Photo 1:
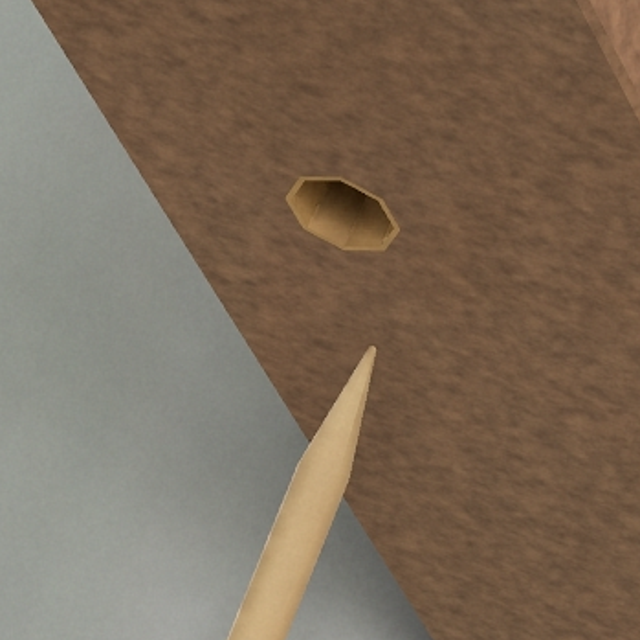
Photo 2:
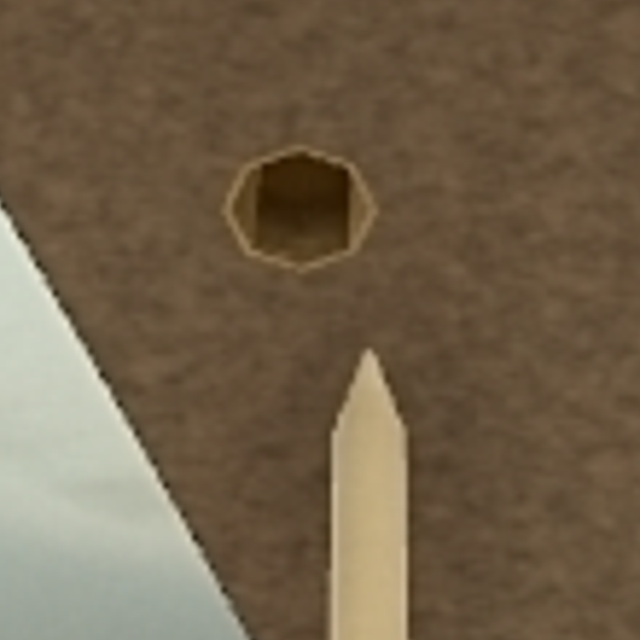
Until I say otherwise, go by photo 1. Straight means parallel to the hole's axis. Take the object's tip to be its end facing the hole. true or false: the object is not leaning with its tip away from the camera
true

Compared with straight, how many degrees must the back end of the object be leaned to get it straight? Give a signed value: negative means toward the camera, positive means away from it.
-4°

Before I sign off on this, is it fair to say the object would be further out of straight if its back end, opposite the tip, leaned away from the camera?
Yes

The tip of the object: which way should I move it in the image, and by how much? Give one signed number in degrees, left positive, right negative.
-2°

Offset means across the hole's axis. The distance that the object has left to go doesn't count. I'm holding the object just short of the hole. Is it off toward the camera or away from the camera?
It's off away from the camera.

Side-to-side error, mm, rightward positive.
6.6 mm
